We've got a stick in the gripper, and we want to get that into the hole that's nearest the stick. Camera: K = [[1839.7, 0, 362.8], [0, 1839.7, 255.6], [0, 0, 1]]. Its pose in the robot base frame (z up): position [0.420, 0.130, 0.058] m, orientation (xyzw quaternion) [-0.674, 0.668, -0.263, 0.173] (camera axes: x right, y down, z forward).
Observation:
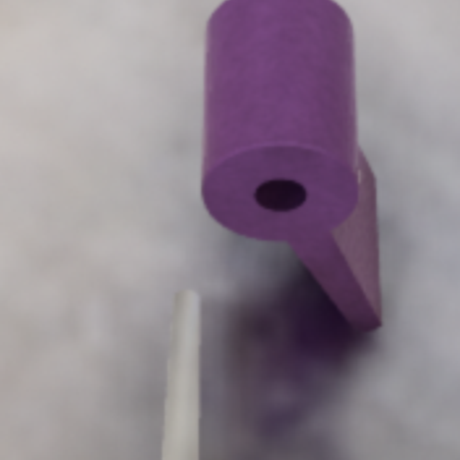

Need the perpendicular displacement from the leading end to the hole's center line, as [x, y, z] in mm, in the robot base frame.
[0.0, -12.0, 6.4]
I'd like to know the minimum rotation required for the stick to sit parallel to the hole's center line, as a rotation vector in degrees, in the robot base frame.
[0, -5, 0]
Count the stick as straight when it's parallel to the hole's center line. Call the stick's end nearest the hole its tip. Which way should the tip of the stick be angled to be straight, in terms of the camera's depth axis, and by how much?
Toward the camera, 5.2°
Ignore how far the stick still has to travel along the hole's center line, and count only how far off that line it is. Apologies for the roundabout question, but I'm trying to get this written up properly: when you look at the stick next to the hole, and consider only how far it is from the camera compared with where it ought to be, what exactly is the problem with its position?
It's too far from the camera
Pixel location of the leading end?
(186, 294)
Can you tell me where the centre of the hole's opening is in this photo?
(280, 195)
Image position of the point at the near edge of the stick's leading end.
(186, 286)
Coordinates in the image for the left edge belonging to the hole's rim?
(254, 194)
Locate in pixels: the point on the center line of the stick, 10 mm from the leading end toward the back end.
(184, 354)
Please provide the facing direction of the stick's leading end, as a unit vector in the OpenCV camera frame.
[-0.03, -0.75, 0.66]
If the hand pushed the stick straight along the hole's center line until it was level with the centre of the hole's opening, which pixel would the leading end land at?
(188, 219)
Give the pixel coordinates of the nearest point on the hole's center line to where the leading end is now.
(281, 271)
